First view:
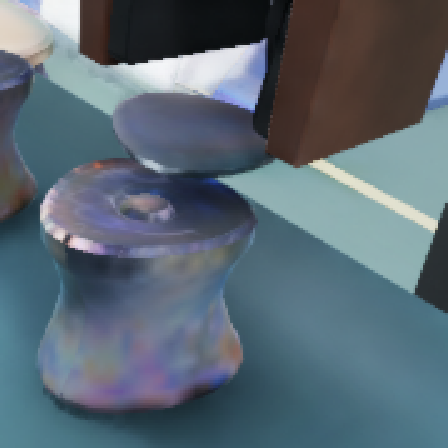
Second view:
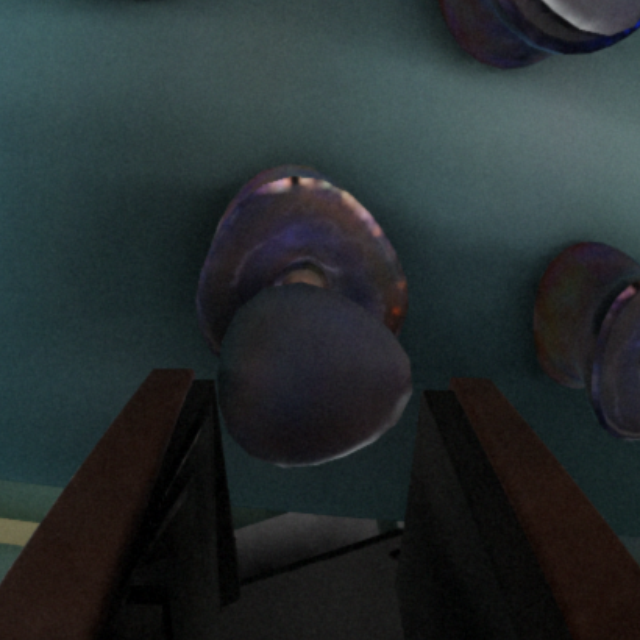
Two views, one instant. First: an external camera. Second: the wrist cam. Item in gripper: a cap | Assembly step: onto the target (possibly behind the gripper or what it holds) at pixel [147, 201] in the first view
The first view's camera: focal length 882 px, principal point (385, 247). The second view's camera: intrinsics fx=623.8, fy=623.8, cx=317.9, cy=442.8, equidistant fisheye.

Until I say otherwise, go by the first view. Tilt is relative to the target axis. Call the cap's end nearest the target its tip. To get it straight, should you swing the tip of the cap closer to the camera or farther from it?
closer
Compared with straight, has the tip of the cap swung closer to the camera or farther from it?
farther
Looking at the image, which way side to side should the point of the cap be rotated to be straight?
Right
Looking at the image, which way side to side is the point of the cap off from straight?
Left
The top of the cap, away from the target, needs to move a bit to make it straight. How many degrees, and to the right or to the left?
2° to the left
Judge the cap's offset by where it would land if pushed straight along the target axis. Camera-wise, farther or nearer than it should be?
Farther
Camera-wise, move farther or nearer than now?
Nearer
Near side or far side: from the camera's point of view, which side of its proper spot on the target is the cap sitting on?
Far side
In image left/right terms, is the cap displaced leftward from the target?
No
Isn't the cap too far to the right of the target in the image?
Yes
